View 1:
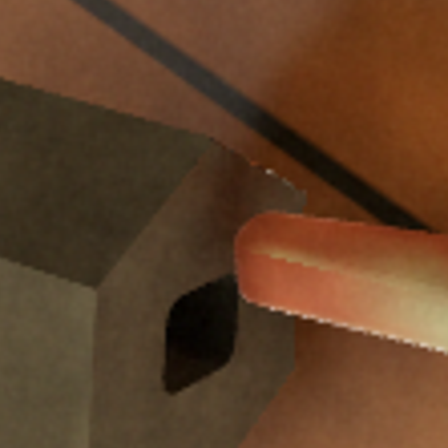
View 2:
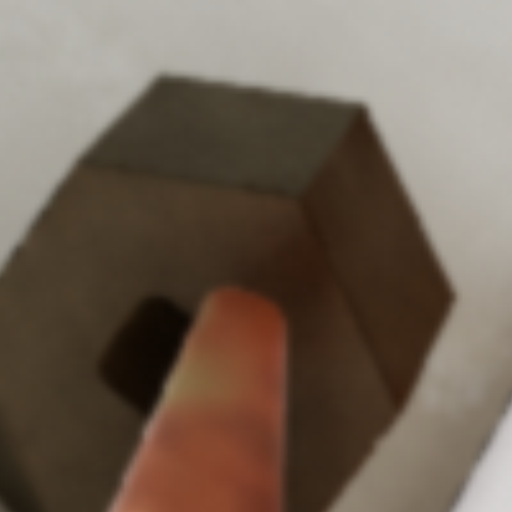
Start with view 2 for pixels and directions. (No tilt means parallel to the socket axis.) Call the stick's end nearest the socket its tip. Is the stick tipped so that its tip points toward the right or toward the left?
Its tip points toward the left.
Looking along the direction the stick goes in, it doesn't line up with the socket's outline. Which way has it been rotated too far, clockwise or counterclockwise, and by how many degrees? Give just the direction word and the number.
counterclockwise 15
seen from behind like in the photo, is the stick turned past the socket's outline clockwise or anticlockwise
anticlockwise
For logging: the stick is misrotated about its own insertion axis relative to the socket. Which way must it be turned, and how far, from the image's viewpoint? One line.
clockwise 15 degrees
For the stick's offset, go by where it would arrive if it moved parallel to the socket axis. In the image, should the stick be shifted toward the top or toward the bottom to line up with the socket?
Toward the bottom
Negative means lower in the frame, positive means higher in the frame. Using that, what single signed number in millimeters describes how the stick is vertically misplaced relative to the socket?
+5.1 mm
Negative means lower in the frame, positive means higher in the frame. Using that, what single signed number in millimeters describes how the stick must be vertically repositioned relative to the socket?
-5.1 mm
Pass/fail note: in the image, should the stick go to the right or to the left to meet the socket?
To the left
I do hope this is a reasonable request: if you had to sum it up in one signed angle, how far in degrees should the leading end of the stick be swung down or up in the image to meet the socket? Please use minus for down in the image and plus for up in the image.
-3°
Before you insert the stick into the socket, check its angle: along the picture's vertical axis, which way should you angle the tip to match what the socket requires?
Down
